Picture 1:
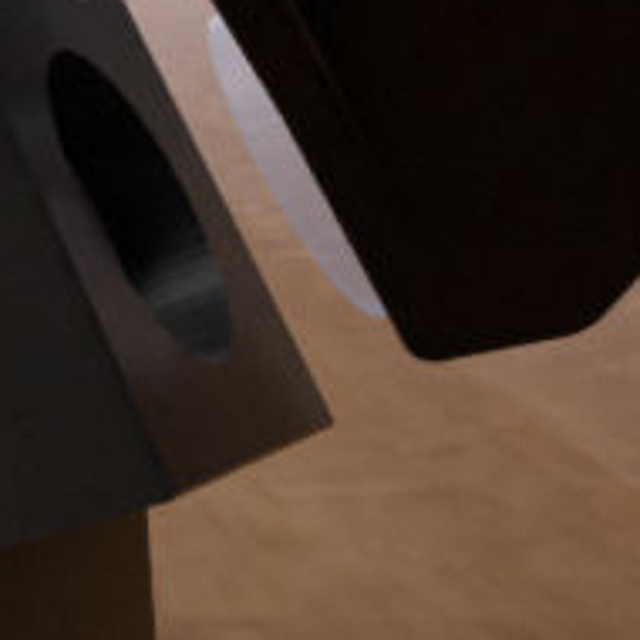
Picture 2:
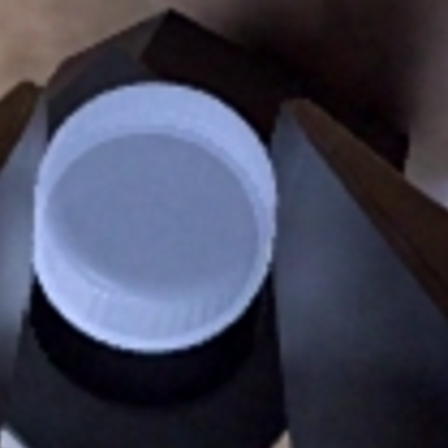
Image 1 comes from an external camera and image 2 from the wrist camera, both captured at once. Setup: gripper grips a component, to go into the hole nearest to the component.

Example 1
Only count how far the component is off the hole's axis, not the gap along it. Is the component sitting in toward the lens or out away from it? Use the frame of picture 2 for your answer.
out

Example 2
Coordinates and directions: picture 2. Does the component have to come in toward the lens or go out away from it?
in

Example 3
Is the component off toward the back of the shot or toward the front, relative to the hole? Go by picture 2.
Toward the back
